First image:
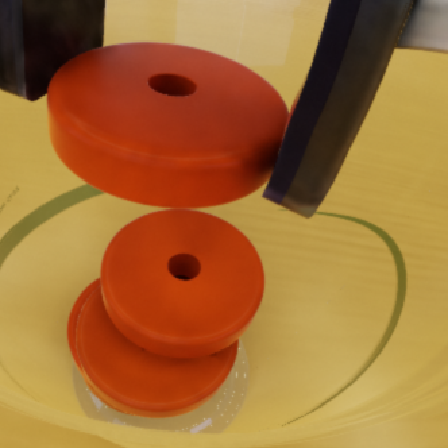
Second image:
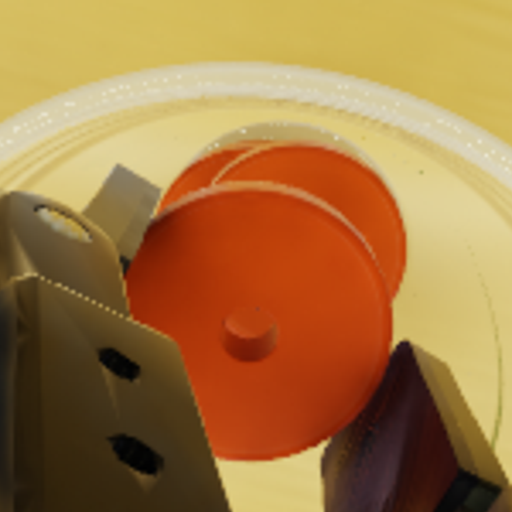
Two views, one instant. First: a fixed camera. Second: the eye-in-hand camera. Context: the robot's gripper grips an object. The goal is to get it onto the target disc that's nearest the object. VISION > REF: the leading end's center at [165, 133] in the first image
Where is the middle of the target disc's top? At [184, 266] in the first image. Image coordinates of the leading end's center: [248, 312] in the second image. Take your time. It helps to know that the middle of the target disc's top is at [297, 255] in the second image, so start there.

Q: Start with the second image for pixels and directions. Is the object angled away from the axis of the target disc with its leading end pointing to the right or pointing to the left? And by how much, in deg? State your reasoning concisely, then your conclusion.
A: Leading end at [248, 312]
10 mm back along its center line: [249, 337]
If it were straight, that would be at [243, 339]
The difference has a component of 5.9 px to the right
At about 7.72 px/mm, that's 5.9 / 7.72 = 0.8 mm
Its tail end leans asin(0.8 / 10) = 5° that way, so its leading end points to the left
Answer: Left, 5°
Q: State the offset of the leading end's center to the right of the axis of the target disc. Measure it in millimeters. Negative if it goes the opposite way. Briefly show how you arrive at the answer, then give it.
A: Leading end at [248, 312], target disc at [297, 255]
Gap along the axis ≈ 34.7 mm
Pushed straight on, it lands at [263, 243]
Its miss has a component of 35.6 px to the left
Scale that way ≈ 5.78 px/mm
Offset = 35.6 / 5.78 = 6.2 mm
Answer: -6.2
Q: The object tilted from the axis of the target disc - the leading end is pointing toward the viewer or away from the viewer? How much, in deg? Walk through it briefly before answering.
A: If it were straight, the object would be seen about 21° from end-on
It's seen about 19° from end-on
Its tail end leans 21 - 19 = 2° toward the viewer, so its leading end points away from the viewer
Answer: Away, 2°
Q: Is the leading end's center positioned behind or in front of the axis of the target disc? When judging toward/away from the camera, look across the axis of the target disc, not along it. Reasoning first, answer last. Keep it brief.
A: The second image: leading end at [248, 312], target disc at [297, 255]
The first image: leading end at [165, 133], target disc at [184, 266]
Let g be the gap along the axis, d the offset away from the second image's camera, and s the offset to the right in the second image
s ≈ -6.2 mm
In the second image it looks 8.4 mm out along the axis: 0.29 g + 0.96 d + 0.06 s = 8.4
In the first image it looks 21.1 mm out along the axis: 0.59 g - 0.8 d + 0.09 s = 21.1
Solving: g = 34.8 mm, d = -1.4 mm
Answer: In front
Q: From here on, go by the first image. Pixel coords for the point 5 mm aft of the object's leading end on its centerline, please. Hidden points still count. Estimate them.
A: [169, 107]
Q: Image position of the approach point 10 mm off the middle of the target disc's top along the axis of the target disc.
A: [188, 237]
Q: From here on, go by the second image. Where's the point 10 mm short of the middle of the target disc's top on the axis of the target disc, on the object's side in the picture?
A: [295, 273]
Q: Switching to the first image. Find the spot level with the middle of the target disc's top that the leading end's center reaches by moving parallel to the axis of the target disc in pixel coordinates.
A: [157, 259]
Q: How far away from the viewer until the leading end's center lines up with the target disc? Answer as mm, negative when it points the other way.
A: -0.9
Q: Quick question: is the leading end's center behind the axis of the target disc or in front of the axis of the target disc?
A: Behind
